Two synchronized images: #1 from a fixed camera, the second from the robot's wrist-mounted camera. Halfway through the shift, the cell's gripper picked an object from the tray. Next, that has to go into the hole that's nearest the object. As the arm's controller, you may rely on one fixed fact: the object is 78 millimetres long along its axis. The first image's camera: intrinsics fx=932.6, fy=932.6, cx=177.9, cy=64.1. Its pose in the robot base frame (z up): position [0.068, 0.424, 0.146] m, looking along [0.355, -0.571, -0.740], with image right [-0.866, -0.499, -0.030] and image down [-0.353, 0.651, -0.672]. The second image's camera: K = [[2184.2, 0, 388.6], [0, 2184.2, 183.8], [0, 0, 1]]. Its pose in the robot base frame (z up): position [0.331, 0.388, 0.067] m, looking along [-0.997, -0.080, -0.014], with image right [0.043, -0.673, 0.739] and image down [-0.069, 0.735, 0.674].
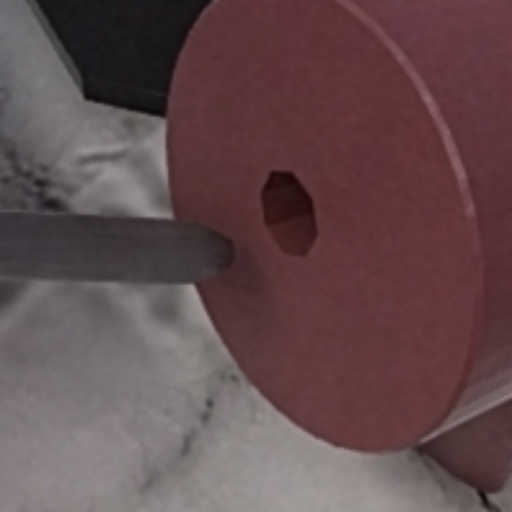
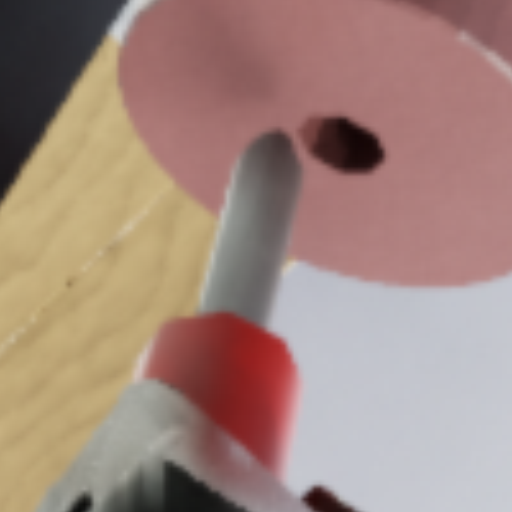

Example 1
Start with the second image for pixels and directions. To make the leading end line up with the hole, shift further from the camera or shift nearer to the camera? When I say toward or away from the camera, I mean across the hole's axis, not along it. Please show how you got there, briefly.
The second image: leading end at (276,140), hole at (341,144)
The first image: leading end at (230,253), hole at (288,213)
Let g be the gap along the axis, d the offset away from the second image's camera, and s the offset to the right in the second image
s ≈ -6.8 mm
In the second image it looks 2.2 mm out along the axis: 0.82 g + 0.57 d + 0.01 s = 2.2
In the first image it looks 7.7 mm out along the axis: 0.82 g - 0.38 d - 0.44 s = 7.7
Solving: g = 4.6 mm, d = -2.6 mm
Answer: further
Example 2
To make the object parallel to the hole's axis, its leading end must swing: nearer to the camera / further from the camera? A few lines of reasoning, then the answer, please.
If it were straight, the object would be seen about 56° from end-on
It's seen about 39° from end-on
Its back end leans 56 - 39 = 17° nearer to the camera, so its leading end points further from the camera
Answer: nearer
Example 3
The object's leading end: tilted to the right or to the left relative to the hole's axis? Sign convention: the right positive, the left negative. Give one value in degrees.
-6
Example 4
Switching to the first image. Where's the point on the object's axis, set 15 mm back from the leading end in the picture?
(106,248)
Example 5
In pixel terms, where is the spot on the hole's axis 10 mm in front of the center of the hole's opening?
(214,234)
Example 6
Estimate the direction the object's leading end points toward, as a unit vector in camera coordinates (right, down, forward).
[0.93, 0.11, 0.35]
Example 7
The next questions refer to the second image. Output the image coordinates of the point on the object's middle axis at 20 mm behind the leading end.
(247,260)
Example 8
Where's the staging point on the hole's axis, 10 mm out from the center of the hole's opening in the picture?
(312,214)
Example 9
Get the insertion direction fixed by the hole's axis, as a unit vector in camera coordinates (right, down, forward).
[0.30, -0.77, 0.56]
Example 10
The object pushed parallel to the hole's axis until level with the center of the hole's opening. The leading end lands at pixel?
(290,108)
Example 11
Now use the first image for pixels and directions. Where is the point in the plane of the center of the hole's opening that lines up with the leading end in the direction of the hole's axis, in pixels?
(262,243)
